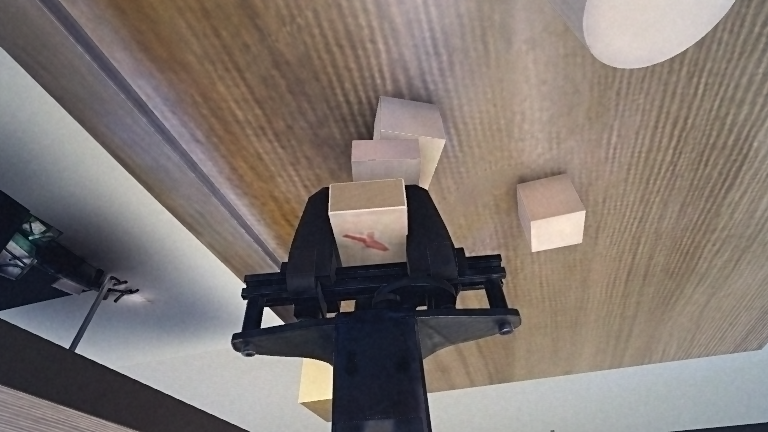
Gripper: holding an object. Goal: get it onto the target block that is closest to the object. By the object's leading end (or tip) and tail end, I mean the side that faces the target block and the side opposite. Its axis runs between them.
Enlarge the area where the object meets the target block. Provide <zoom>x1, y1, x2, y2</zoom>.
<zoom>270, 120, 460, 310</zoom>
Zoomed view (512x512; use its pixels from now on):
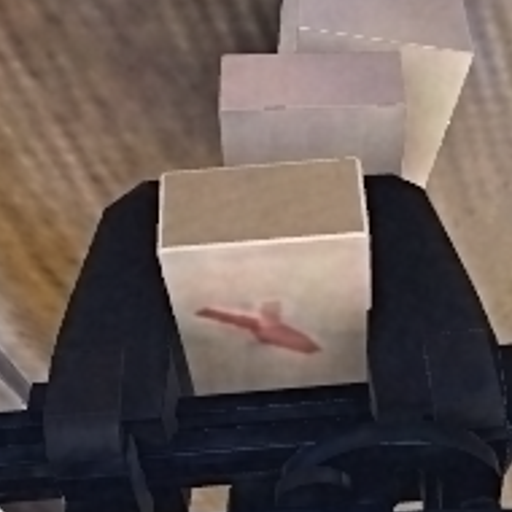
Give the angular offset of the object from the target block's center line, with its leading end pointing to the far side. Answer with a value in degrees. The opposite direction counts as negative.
-4
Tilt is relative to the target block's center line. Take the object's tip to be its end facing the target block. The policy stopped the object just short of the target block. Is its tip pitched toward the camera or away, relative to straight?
Its tip is pitched toward the camera.
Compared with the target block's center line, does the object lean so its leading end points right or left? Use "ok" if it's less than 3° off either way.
ok
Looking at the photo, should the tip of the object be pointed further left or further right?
It should be pointed further right.
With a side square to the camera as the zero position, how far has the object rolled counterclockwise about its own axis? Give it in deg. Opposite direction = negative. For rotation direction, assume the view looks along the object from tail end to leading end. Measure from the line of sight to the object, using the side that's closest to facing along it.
3
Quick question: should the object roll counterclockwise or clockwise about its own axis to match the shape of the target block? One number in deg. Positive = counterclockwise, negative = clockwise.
-3
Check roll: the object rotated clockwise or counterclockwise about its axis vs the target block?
Counterclockwise
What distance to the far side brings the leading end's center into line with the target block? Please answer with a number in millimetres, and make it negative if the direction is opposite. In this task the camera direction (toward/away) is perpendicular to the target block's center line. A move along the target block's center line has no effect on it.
2.8
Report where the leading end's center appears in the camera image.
[277, 289]
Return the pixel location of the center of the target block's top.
[314, 242]
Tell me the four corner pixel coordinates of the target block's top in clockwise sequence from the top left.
[215, 108], [409, 103], [391, 348], [239, 352]
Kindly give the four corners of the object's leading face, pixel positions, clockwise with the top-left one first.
[159, 170], [360, 153], [366, 380], [213, 392]
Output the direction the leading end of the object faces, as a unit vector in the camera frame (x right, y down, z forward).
[-0.06, -0.78, 0.62]
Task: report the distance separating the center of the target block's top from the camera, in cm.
18.6 cm
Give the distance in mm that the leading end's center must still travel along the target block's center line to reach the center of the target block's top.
13.2 mm
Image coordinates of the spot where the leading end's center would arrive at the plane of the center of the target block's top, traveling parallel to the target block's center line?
[276, 232]
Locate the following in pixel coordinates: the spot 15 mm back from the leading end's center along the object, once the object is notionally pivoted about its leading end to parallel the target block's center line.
[277, 362]
